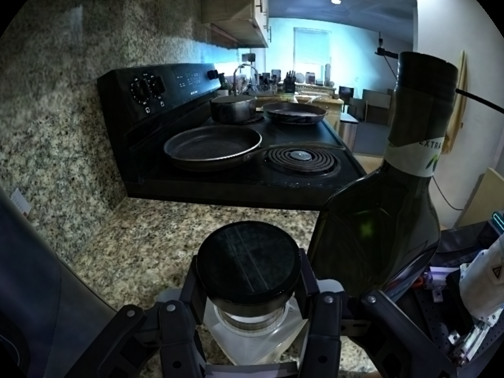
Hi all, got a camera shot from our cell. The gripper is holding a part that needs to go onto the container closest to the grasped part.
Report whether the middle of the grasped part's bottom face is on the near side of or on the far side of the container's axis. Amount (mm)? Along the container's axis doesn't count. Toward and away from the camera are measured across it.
near side, 1 mm
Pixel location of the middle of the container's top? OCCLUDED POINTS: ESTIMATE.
(250, 291)
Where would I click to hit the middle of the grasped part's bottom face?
(249, 274)
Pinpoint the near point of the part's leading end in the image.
(251, 318)
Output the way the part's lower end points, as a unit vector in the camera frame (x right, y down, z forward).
[0.01, 0.84, 0.54]
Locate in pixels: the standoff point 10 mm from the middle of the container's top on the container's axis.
(250, 284)
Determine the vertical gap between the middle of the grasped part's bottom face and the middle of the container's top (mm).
24 mm
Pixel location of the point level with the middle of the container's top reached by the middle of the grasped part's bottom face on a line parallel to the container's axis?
(250, 293)
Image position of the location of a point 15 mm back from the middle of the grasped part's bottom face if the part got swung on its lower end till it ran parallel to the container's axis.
(248, 260)
